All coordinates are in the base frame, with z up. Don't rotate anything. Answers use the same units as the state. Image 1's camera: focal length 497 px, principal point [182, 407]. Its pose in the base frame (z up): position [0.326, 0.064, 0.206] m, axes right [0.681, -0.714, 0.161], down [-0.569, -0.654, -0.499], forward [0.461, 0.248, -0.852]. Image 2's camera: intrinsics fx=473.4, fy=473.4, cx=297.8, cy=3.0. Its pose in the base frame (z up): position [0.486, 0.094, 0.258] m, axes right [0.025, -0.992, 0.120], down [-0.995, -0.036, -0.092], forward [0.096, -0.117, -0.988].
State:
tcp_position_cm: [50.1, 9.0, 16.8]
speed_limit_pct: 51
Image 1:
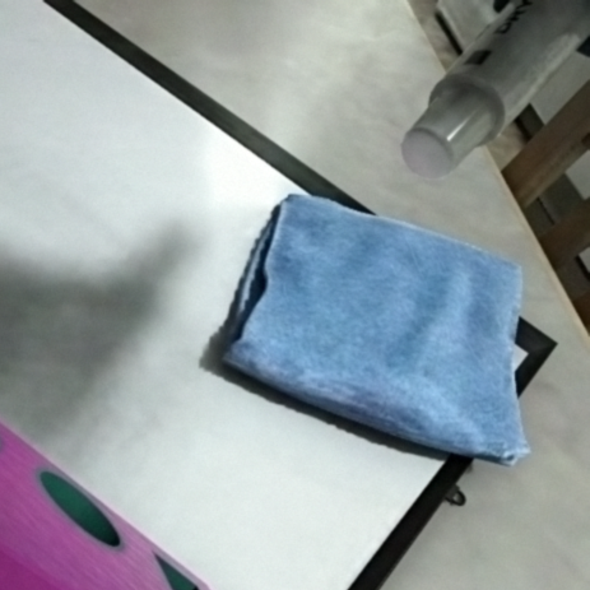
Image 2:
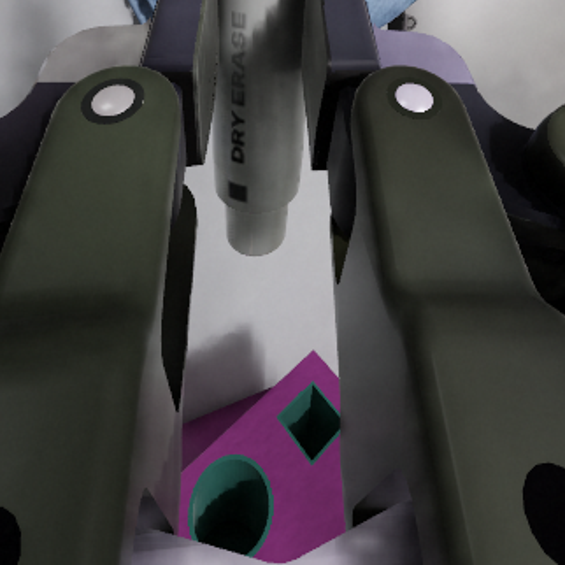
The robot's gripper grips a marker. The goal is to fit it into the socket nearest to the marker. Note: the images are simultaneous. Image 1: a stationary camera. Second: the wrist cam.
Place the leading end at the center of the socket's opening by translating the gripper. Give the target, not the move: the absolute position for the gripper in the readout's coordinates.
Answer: [40.4, 9.3, 12.0]

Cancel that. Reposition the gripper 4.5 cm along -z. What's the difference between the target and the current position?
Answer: [0.0, 0.0, -4.5]
